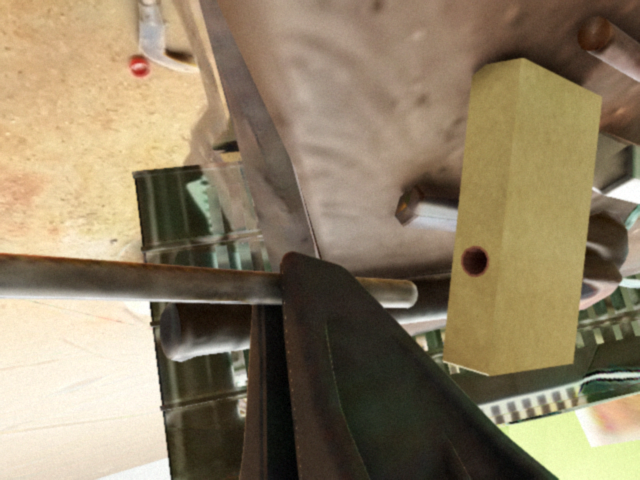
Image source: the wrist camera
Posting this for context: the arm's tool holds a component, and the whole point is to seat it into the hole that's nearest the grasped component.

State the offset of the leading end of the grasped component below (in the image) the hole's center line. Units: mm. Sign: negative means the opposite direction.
7.7
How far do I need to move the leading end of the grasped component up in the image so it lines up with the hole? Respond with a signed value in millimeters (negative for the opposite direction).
7.7
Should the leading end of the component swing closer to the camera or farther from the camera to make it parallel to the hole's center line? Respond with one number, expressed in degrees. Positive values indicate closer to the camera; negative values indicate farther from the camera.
-0.9
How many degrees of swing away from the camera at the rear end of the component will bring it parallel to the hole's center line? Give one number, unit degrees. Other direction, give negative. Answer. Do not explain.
-0.9
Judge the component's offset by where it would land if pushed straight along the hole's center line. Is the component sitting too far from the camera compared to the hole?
No
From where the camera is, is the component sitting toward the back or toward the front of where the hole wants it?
front
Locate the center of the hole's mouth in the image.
[474, 261]
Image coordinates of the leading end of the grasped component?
[406, 294]
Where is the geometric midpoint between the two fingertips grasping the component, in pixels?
[303, 272]
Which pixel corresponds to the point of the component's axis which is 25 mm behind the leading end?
[307, 289]
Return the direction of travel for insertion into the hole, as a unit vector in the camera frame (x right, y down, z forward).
[0.77, 0.06, 0.64]
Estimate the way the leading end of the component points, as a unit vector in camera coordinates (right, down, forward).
[0.78, 0.09, 0.62]
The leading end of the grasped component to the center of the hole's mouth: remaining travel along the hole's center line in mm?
27.3 mm
